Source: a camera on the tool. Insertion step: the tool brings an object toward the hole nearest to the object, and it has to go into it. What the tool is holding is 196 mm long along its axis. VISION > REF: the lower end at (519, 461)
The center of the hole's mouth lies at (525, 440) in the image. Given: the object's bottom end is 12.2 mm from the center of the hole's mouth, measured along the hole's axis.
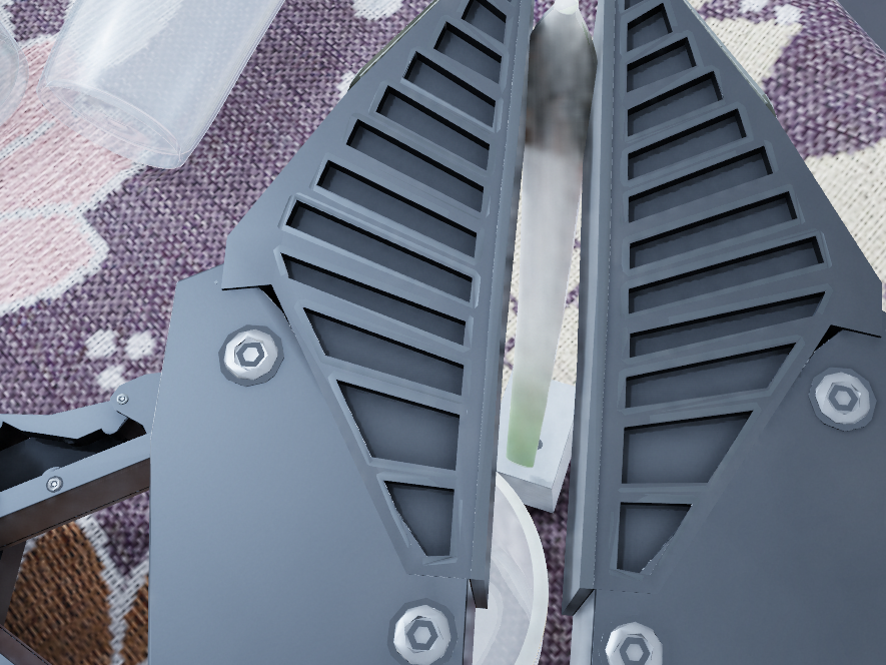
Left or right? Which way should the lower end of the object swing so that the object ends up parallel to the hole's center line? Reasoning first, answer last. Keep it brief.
Lower end at (519, 461)
50 mm back along its center line: (524, 412)
If it were straight, that would be at (510, 411)
The difference has a component of 14.0 px right
At about 4.18 px/mm, that's 14.0 / 4.18 = 3.3 mm
Its upper end leans asin(3.3 / 50) = 4° that way, so its lower end points left
So: right
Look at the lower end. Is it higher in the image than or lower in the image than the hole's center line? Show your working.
Lower end at (519, 461), hole at (525, 440)
Gap along the axis ≈ 12.2 mm
Pushed straight in, it lands at (521, 471)
Its miss has a component of 30.6 px down in the image
Scale that way ≈ 3.29 px/mm
Offset = 30.6 / 3.29 = 9.3 mm
So: lower
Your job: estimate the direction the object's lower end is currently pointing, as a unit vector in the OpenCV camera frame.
[-0.01, 0.40, 0.92]
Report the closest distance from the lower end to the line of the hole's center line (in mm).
9.4 mm
